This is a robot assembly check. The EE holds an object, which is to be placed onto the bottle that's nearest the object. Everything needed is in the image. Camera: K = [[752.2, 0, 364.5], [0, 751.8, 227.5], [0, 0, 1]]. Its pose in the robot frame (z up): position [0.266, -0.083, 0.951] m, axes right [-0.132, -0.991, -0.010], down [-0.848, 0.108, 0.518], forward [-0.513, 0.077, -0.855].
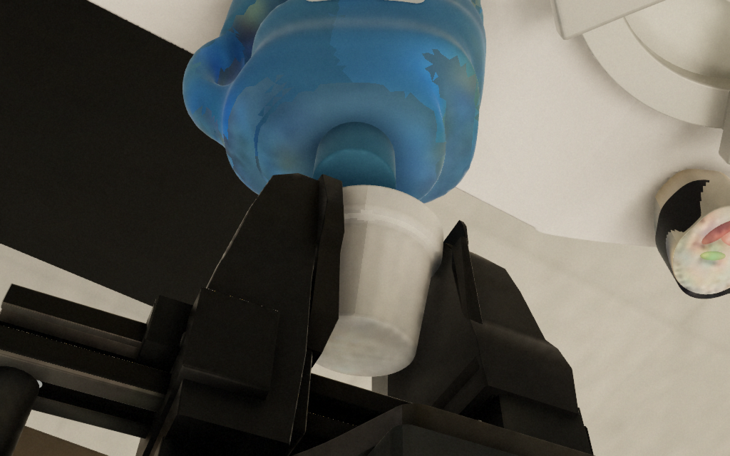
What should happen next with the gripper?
Swing the object's tail end 6° to the right and 20° nearer to the camera, pivoting on its leading end. Shift the object 3.7 mm to the left and 4.4 mm nearer to the camera. Then guide it straight on.

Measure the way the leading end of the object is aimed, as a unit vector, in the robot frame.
[0.33, -0.16, -0.93]

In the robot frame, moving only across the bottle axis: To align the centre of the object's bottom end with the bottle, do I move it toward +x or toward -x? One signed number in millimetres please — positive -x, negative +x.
-4.9

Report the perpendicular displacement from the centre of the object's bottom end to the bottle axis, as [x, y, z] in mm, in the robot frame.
[4.9, 2.9, 0.0]

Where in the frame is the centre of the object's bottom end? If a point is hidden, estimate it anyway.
(373, 230)

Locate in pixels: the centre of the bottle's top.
(353, 187)

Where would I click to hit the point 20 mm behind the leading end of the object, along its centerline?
(358, 327)

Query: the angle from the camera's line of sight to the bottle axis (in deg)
28°

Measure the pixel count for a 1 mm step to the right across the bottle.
5.5

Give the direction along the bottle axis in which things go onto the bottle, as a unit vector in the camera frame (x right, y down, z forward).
[0.01, -0.52, 0.86]

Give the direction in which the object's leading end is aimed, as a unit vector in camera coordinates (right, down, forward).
[0.12, -0.78, 0.62]

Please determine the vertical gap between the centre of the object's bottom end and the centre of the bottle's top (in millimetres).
7.7 mm

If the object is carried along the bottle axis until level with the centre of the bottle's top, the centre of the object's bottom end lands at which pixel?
(373, 208)
